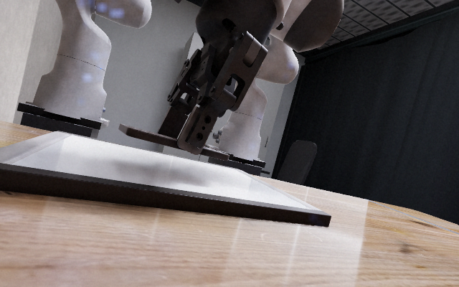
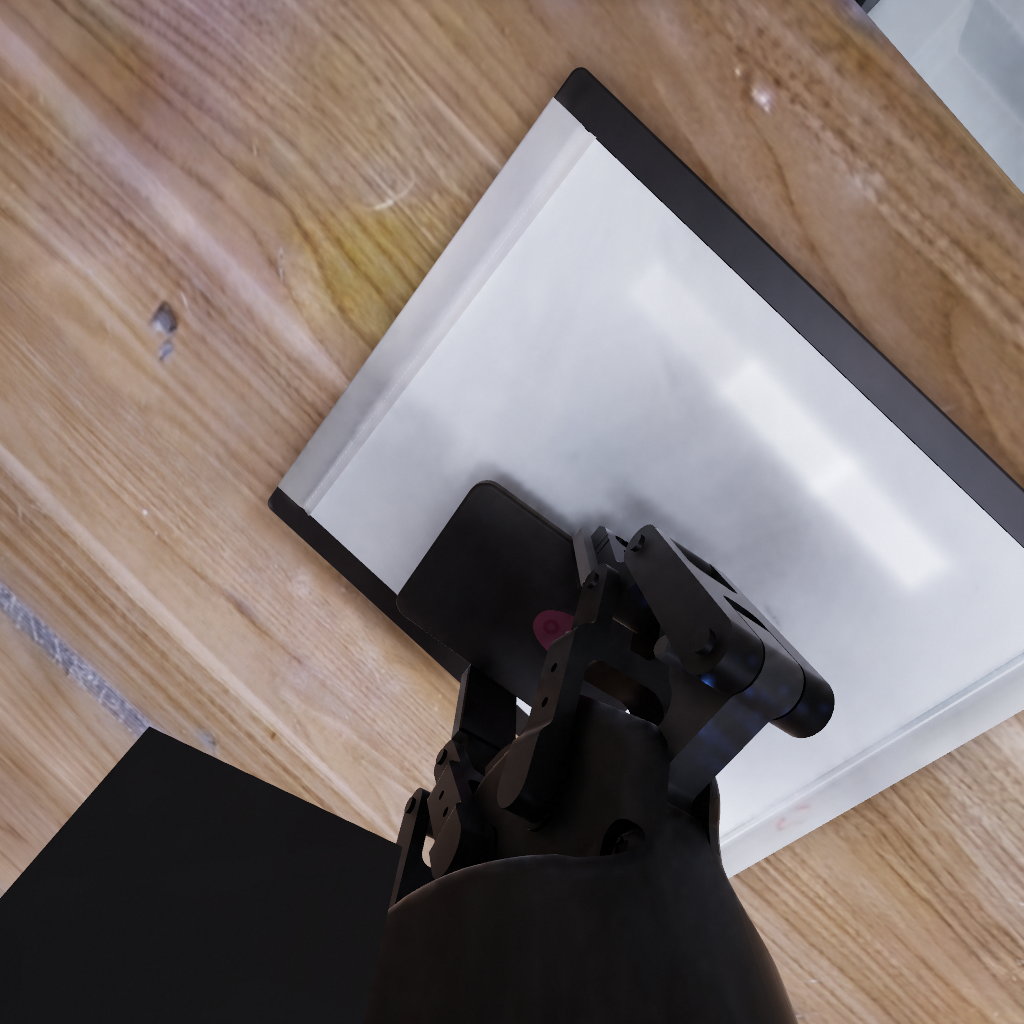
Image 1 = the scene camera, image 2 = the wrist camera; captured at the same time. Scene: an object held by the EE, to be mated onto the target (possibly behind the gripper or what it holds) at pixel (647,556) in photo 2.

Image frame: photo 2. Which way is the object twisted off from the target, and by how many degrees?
Counterclockwise, 6.5°
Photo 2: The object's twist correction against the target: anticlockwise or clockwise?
The twist correction is clockwise.
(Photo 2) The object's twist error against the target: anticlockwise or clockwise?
The twist error is anticlockwise.
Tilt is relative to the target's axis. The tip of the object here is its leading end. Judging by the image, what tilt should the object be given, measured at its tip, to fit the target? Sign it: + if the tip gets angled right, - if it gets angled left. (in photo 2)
2.4°
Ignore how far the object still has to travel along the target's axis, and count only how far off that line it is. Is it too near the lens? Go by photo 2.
No
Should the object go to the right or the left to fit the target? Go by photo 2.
It should go to the right.
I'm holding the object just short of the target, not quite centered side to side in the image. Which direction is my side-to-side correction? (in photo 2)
Rightward.
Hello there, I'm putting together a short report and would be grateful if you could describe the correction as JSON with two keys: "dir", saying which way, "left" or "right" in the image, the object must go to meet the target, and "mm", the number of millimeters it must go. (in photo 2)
{"dir": "right", "mm": 36.9}
